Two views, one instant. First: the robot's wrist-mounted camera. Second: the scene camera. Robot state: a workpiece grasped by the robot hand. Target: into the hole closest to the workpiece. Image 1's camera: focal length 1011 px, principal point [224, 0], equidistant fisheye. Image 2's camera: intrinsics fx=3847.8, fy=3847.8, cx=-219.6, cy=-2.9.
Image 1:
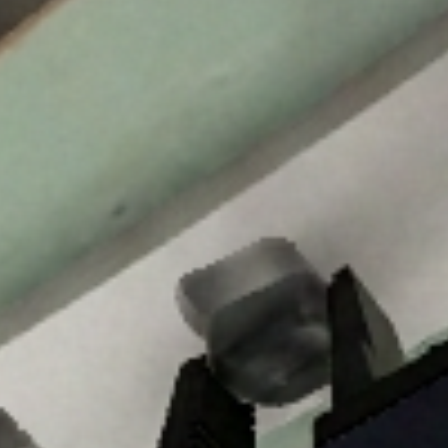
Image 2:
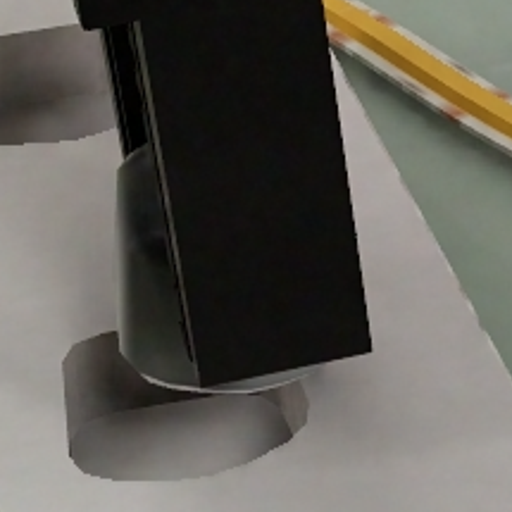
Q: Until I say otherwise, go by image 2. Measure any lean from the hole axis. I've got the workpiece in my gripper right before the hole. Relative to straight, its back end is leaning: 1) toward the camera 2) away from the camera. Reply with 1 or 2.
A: 2
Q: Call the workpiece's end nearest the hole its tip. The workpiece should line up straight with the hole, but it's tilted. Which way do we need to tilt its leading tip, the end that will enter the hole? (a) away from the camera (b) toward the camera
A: a
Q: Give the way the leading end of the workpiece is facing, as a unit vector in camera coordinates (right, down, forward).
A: [-0.02, 0.92, 0.40]
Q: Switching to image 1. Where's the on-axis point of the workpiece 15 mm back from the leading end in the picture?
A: [284, 369]
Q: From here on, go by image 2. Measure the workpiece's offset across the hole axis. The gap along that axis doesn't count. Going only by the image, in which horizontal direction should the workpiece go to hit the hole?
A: Leftward
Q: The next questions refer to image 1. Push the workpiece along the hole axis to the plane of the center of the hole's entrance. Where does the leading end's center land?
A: [275, 308]
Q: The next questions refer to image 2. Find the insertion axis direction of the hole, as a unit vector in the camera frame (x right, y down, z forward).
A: [0.12, 0.90, 0.42]
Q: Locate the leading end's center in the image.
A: [220, 333]
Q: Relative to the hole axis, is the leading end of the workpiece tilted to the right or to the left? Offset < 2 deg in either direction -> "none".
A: Left
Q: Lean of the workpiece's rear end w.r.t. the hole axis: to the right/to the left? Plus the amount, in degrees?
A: Right, 8 deg
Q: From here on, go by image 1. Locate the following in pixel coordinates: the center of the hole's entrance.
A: [249, 297]
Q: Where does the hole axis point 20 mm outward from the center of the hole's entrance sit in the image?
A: [249, 352]
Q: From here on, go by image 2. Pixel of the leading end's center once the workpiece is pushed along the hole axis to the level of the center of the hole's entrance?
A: [224, 375]
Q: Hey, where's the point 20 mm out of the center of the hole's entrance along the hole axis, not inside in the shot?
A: [160, 210]
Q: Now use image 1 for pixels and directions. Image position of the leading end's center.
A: [275, 319]
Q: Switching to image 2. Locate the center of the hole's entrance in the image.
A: [177, 398]
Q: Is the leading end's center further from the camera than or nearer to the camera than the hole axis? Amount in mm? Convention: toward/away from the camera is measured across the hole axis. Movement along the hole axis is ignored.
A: Further, 3.4 mm
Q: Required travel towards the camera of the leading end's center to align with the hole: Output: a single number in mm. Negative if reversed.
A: 3.4
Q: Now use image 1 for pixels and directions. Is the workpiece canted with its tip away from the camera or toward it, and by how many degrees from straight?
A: Tip toward the camera, 6°
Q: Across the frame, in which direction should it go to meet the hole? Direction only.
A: left
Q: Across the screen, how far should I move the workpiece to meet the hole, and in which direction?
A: 5.1 mm to the left
